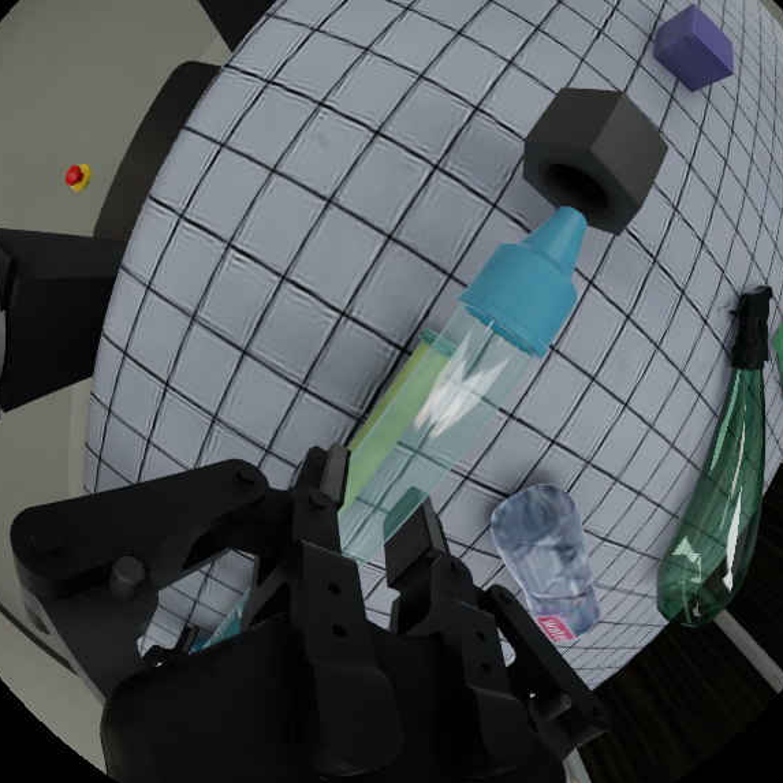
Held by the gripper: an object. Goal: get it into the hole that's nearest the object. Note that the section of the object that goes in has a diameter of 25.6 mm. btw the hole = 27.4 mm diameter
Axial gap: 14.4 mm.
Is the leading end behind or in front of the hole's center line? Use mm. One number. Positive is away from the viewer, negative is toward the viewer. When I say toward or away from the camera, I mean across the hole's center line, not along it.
-8.4

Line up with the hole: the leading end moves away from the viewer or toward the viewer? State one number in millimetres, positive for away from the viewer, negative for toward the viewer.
+8.4

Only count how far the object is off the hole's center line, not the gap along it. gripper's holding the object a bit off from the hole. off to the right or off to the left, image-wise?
to the right

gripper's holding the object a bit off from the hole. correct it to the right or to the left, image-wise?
to the left

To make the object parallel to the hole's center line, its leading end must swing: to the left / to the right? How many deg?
Left, 0.7 degrees
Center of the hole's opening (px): (576, 190)
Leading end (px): (573, 215)
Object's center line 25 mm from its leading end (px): (537, 272)
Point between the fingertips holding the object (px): (367, 495)
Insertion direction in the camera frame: [0.56, -0.82, -0.12]
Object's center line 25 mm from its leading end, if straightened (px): (538, 273)
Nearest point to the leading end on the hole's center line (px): (559, 218)
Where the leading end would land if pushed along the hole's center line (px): (591, 186)
